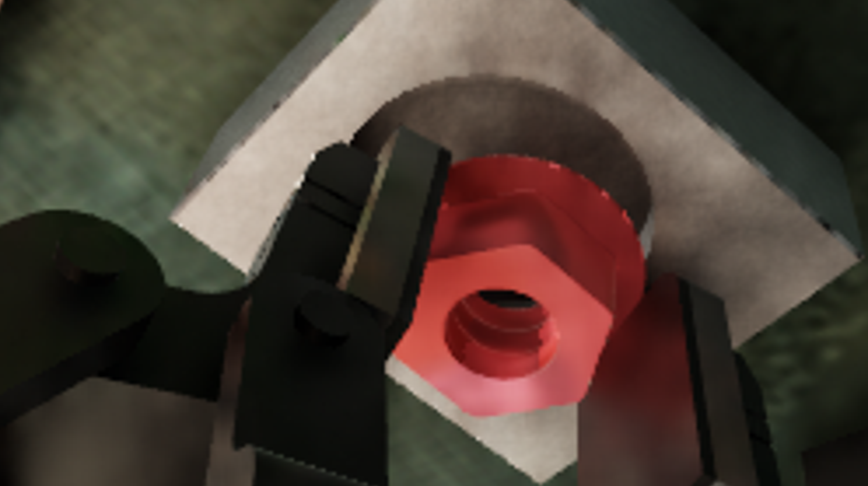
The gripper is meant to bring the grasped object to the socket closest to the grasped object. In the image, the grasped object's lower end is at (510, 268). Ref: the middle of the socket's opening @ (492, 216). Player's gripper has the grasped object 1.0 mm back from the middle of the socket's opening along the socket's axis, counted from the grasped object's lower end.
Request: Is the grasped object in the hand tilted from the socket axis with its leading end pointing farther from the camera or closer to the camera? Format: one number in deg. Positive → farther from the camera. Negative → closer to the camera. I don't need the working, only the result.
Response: 2
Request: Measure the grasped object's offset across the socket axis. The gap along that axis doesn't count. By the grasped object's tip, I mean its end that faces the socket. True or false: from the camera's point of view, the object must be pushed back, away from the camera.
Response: False
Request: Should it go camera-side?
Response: Yes.
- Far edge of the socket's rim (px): (472, 337)
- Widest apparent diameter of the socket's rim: 321 px
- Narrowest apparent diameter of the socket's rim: 262 px
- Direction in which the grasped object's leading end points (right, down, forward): [0.09, -0.51, 0.86]
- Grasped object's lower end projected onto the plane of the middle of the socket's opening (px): (511, 264)
